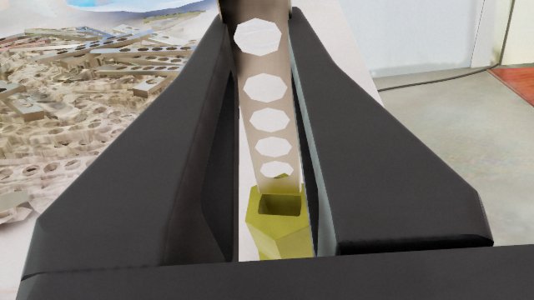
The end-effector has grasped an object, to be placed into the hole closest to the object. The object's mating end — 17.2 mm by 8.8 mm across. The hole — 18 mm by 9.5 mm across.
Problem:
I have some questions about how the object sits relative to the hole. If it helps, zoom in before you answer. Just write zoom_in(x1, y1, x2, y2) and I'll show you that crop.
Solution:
zoom_in(190, 90, 370, 270)
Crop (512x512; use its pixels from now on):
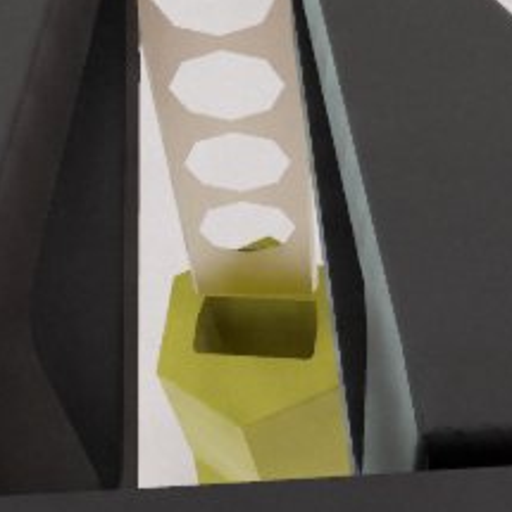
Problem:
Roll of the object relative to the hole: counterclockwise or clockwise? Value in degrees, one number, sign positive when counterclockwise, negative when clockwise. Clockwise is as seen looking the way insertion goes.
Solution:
6
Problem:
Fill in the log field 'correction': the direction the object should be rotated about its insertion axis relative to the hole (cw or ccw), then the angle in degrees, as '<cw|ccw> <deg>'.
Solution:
cw 6
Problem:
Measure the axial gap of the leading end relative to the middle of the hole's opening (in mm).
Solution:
9.7 mm
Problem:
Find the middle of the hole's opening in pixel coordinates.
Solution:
(256, 326)
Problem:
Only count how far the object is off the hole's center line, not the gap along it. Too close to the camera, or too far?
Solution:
Too far.
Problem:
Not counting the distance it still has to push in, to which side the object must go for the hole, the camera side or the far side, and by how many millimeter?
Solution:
To the camera side, 3.0 mm.
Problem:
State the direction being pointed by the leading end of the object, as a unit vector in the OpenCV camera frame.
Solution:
[0.09, 0.57, 0.82]
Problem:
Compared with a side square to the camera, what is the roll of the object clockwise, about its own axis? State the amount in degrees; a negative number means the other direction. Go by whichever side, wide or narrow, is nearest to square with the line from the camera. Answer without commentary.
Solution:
7
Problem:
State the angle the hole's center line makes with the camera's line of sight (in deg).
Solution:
29°
